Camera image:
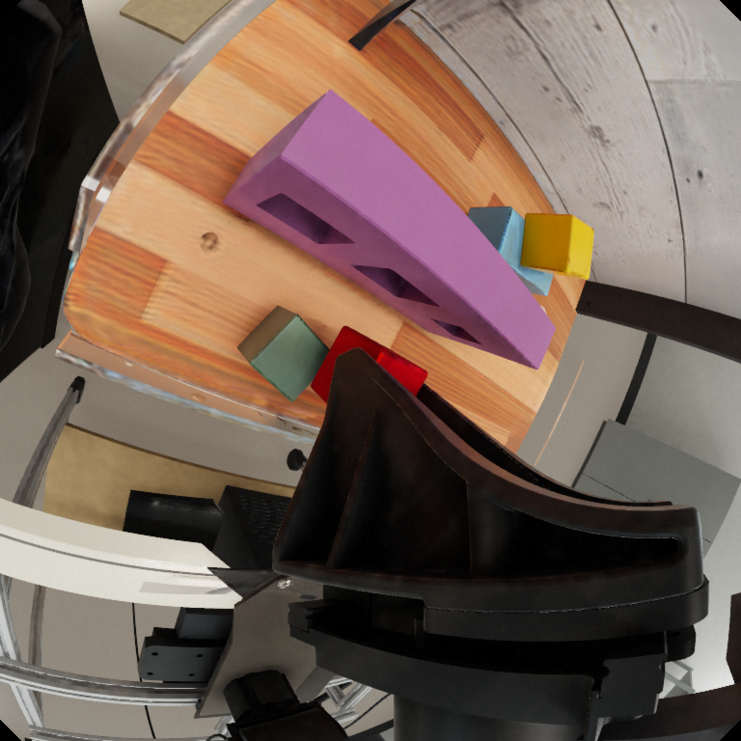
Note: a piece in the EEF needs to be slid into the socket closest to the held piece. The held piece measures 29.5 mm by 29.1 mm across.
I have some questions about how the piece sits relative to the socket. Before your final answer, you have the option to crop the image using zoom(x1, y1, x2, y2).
zoom(280, 180, 530, 430)
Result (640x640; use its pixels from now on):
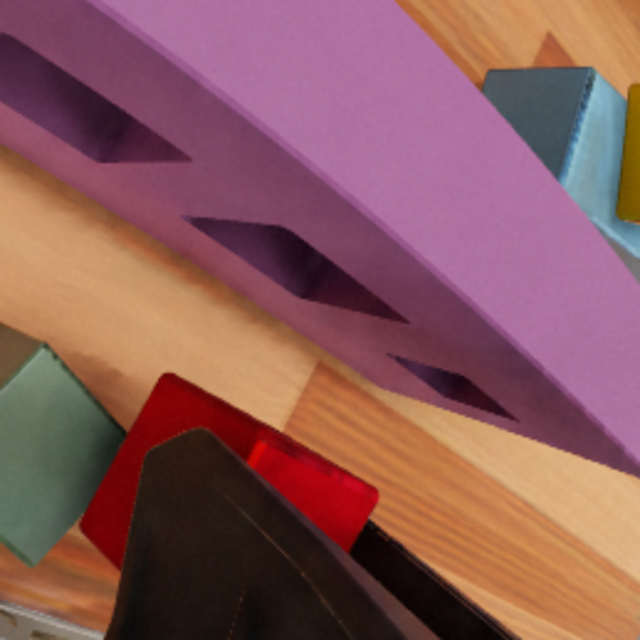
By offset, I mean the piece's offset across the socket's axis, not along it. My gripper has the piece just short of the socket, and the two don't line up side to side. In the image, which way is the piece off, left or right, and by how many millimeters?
Right, 9.2 mm
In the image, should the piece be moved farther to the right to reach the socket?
No
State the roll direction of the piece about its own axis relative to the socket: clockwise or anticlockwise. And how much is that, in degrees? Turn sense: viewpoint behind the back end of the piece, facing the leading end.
clockwise, 3°
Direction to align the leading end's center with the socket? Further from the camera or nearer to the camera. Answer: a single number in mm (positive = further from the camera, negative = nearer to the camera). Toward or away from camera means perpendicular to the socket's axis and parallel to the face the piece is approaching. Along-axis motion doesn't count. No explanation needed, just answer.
+6.0
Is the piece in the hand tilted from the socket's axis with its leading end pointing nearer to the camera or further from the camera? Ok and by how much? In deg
nearer, 4°
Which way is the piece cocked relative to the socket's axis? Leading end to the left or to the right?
right
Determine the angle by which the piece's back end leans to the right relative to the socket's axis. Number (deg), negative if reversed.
-2
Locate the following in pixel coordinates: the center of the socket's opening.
(293, 267)
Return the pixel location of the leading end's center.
(273, 429)
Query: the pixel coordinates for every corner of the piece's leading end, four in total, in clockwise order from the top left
(161, 365), (278, 430), (387, 493), (267, 427)
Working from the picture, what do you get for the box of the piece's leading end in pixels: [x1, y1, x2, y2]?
[161, 365, 387, 493]
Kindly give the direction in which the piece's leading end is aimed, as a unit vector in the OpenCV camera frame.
[0.49, -0.87, -0.09]
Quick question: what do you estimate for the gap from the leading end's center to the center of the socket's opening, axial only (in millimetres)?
25.9 mm
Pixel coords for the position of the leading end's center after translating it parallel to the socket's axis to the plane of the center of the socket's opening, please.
(346, 285)
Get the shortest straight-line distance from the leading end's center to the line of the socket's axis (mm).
10.9 mm
